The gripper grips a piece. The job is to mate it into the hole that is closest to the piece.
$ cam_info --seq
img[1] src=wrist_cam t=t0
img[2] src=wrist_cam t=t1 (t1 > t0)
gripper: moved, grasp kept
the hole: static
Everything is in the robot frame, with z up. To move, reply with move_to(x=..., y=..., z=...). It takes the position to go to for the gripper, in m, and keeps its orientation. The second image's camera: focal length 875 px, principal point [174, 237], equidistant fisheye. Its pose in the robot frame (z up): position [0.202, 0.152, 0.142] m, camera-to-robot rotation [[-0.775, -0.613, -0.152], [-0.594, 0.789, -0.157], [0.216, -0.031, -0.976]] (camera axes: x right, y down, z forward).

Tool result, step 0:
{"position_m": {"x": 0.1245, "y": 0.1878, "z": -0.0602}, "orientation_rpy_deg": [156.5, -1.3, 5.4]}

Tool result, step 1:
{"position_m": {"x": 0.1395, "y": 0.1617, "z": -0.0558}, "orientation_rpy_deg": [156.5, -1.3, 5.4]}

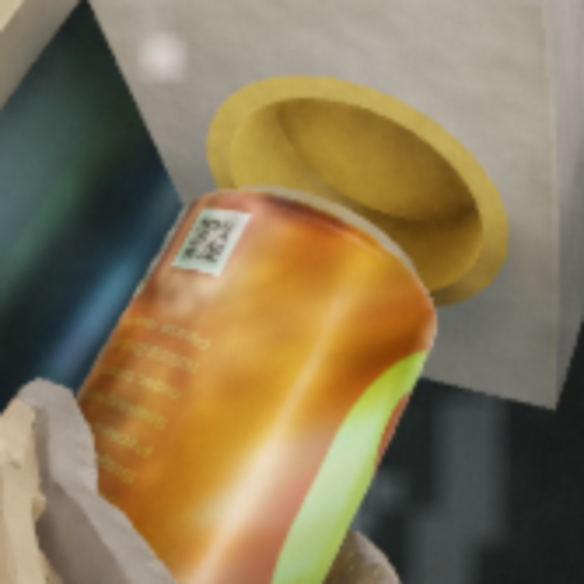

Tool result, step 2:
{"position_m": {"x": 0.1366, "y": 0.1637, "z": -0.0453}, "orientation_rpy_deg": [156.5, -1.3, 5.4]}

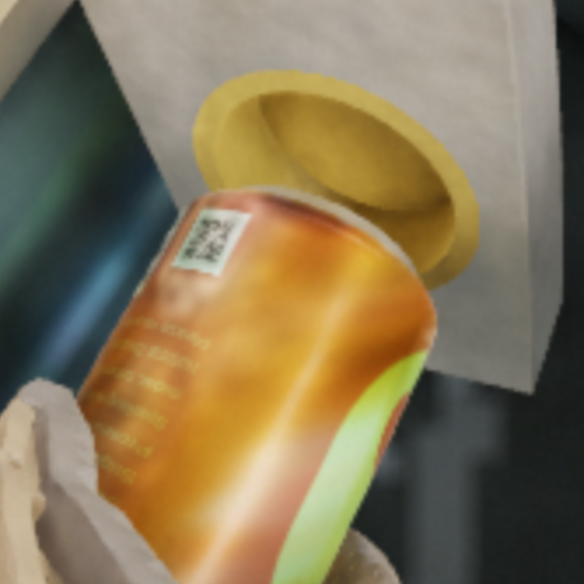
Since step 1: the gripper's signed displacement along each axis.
{"x": -0.0029, "y": 0.0020, "z": 0.0105}
